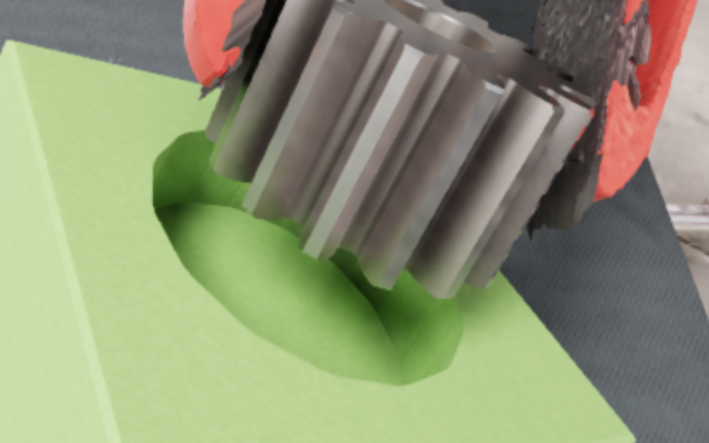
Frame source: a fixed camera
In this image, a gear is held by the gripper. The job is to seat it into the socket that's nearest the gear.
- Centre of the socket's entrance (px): (313, 236)
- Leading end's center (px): (351, 191)
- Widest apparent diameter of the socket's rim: 360 px
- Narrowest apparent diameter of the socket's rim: 185 px
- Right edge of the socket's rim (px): (462, 340)
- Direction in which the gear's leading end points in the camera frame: [-0.40, 0.86, 0.31]
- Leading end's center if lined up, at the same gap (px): (342, 194)

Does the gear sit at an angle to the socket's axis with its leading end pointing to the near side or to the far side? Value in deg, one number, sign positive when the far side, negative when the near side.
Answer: -2

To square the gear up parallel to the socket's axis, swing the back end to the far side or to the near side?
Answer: Near side

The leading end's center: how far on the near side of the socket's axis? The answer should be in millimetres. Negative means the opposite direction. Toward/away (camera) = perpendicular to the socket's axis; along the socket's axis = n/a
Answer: -2

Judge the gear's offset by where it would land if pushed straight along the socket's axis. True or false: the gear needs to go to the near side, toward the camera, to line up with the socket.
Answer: True

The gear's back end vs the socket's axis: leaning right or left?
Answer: Left

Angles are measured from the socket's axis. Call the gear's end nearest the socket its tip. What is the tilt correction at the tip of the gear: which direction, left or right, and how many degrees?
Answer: Left, 6°
